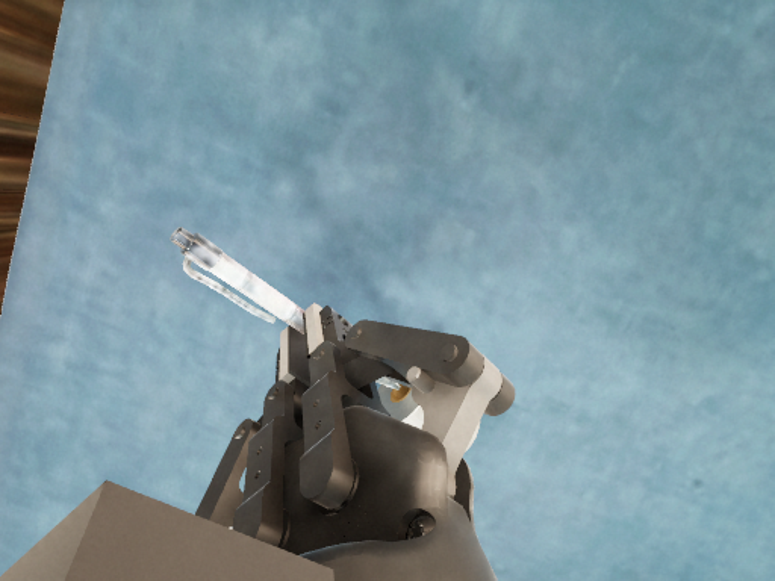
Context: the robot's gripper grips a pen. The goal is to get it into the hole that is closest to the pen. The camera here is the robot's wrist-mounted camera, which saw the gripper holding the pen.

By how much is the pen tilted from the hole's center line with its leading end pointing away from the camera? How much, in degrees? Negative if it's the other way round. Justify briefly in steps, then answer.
If it were straight, the pen would be seen about 58° from end-on
It's seen about 47° from end-on
Its rear end leans 58 - 47 = 11° toward the camera, so its leading end points away from the camera
Answer: +11
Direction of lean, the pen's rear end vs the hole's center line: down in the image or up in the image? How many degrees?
Down, 4°
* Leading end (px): x=398, y=387
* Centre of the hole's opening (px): x=401, y=389
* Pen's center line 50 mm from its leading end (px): x=338, y=346
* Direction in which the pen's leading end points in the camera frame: [0.62, 0.55, 0.56]
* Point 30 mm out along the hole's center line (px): x=365, y=359
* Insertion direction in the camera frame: [0.67, 0.64, 0.38]
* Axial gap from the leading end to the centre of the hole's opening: 2.4 mm
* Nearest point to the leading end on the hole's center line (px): x=398, y=387
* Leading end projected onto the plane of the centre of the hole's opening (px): x=401, y=390
